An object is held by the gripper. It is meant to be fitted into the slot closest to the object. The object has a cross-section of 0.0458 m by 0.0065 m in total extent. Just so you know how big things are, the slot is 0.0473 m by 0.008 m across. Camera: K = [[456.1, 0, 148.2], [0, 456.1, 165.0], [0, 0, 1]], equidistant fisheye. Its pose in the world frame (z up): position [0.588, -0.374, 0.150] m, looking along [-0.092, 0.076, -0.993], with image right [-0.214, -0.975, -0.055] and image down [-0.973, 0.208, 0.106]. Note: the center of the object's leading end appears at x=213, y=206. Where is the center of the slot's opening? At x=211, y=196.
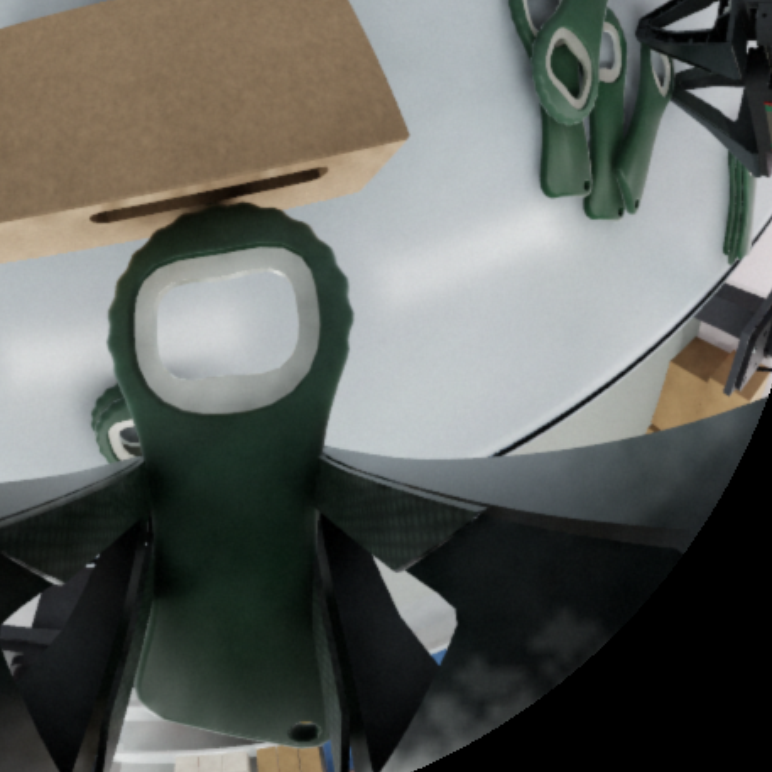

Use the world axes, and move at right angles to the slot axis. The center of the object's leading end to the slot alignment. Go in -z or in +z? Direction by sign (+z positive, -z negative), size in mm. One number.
+4.1
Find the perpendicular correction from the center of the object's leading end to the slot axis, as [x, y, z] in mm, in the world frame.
[2.1, 0.3, 4.1]
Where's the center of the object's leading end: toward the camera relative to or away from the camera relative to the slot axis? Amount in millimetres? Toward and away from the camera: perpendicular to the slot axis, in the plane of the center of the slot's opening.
Away, 4.6 mm
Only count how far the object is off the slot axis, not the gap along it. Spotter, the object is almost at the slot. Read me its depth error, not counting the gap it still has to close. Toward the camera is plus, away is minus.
-4.6 mm
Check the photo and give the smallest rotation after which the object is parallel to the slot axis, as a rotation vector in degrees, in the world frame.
[3, -12, 5]
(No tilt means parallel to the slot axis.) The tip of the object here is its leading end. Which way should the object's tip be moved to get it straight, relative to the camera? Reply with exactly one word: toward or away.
toward
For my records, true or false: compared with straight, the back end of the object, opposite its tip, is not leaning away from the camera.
True
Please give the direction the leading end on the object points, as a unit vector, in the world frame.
[0.77, -0.10, -0.63]
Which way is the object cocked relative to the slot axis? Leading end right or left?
Right
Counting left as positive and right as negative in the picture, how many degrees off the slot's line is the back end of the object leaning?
5°
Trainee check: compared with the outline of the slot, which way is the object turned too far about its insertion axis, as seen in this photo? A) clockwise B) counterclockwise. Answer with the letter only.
B
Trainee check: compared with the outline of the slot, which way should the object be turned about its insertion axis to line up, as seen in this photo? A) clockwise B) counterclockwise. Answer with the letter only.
A
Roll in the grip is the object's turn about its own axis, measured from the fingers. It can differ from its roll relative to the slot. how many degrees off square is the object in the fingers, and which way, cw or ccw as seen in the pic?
14° ccw
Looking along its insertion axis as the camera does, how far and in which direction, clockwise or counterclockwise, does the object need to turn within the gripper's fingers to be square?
It needs to turn 14° clockwise in the fingers.
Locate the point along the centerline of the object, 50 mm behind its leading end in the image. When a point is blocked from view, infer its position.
x=236, y=469
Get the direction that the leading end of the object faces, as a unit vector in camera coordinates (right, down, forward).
[-0.03, -0.84, 0.55]
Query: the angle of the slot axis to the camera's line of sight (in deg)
73°
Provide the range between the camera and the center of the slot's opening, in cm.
8.7 cm
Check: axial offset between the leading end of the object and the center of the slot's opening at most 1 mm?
Yes
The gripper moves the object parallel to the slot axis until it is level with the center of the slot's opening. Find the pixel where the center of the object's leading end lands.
x=212, y=203
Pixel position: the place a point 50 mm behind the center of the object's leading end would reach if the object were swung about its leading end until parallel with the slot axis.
x=262, y=454
